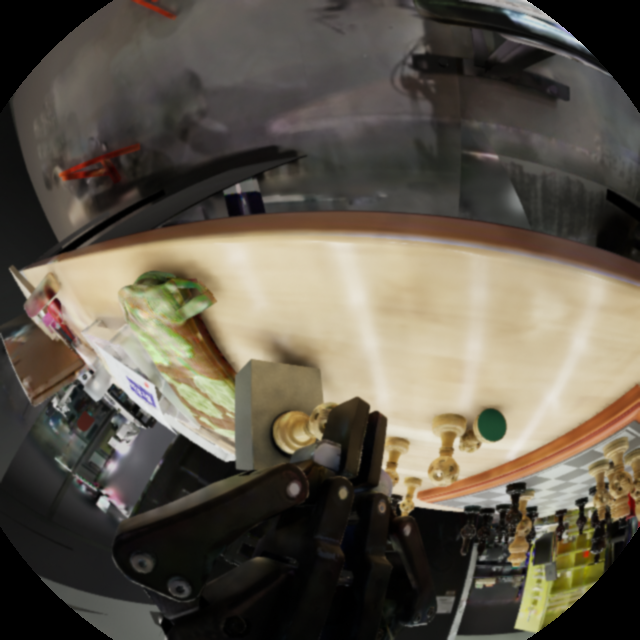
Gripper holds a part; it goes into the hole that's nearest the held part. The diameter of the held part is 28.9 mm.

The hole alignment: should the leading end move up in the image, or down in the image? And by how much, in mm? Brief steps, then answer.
Leading end at (292, 433), hole at (293, 435)
Gap along the axis ≈ 2.5 mm
Pushed straight in, it lands at (291, 433)
Its miss has a component of 2.6 px up in the image
Scale that way ≈ 1.45 px/mm
Offset = 2.6 / 1.45 = 1.8 mm
Answer: 1.8 mm down
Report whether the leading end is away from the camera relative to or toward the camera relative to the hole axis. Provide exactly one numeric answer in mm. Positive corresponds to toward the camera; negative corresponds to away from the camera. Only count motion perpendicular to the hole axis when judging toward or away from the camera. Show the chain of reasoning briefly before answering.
Leading end at (292, 433), hole at (293, 435)
Gap along the axis ≈ 2.5 mm
Pushed straight in, it lands at (291, 433)
Its miss has a component of 2.2 px toward the camera
Scale that way ≈ 1.31 px/mm
Offset = 2.2 / 1.31 = 1.7 mm
Answer: +1.7
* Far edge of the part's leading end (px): (310, 428)
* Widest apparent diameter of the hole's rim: 47 px
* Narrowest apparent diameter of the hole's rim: 42 px
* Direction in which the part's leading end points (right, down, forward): [-0.56, 0.47, 0.68]
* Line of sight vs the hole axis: 28°
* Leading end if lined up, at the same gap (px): (295, 435)
